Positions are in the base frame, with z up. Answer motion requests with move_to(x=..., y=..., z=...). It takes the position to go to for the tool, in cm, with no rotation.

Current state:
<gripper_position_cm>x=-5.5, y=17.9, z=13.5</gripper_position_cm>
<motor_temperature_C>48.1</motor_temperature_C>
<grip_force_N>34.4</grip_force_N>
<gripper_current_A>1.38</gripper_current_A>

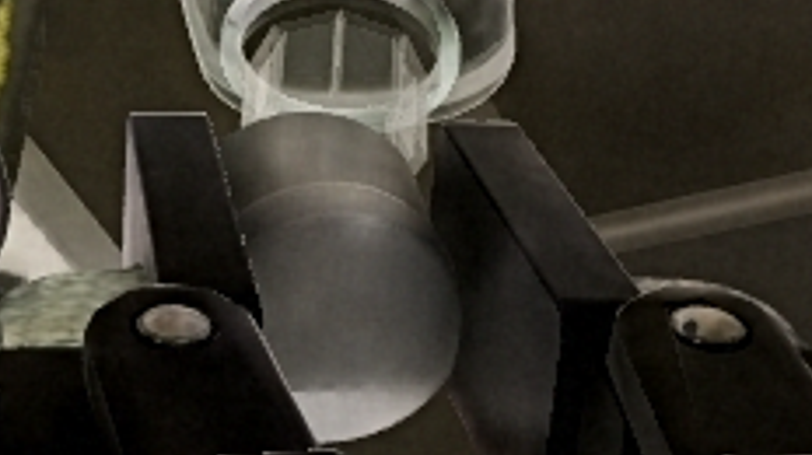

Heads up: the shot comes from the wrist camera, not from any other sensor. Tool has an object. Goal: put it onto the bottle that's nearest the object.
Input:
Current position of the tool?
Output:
x=-5.5, y=17.9, z=13.5

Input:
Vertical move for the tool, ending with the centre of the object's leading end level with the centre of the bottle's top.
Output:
move_to(x=-5.5, y=17.9, z=12.5)
